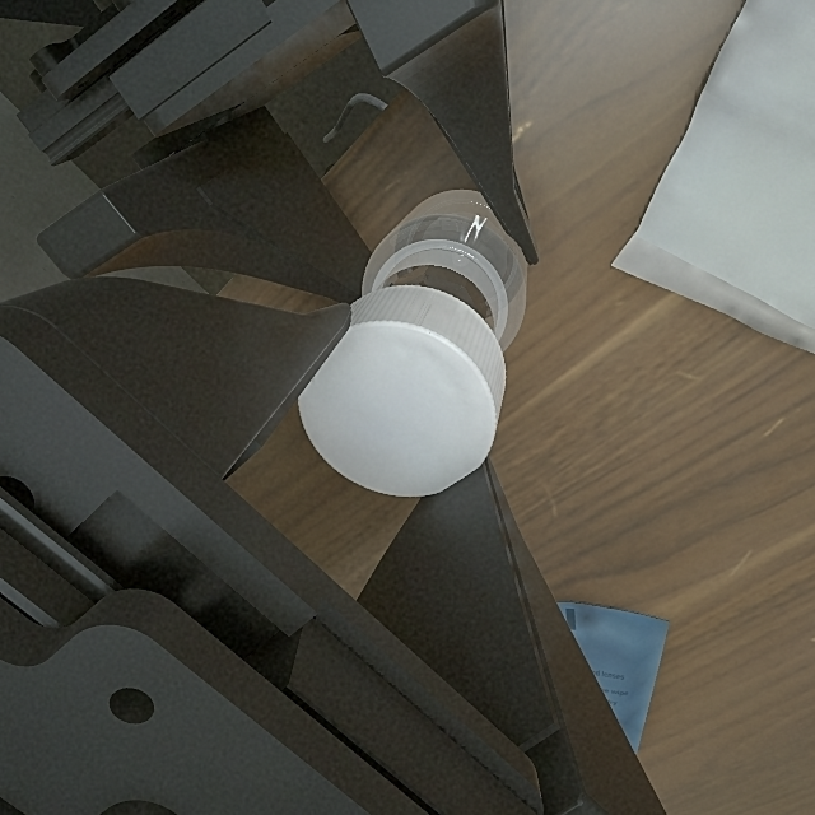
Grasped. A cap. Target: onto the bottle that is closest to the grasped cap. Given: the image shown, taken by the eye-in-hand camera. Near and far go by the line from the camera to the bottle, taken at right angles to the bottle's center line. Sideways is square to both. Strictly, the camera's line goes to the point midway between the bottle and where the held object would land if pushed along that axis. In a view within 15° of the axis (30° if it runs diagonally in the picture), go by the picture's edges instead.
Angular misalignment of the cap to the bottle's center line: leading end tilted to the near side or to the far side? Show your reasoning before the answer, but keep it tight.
If it were straight, the cap would be seen about 24° from end-on
It's seen about 30° from end-on
Its tail end leans 30 - 24 = 6° to the far side, so its leading end points to the near side
Answer: near side

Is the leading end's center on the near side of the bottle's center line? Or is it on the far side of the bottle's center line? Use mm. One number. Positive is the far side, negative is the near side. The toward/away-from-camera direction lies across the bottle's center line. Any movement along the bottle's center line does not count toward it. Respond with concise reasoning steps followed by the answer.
Leading end at [414, 371], bottle at [430, 327]
Gap along the axis ≈ 32.1 mm
Pushed straight on, it lands at [435, 321]
Its miss has a component of 7.2 px to the near side
Scale that way ≈ 3.86 px/mm
Offset = 7.2 / 3.86 = 1.9 mm
Answer: -1.9
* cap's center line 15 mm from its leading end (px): [397, 408]
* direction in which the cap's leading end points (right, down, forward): [0.21, -0.50, 0.84]
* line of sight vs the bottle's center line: 21°
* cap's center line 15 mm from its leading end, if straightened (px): [400, 403]
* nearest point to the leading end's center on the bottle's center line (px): [408, 378]
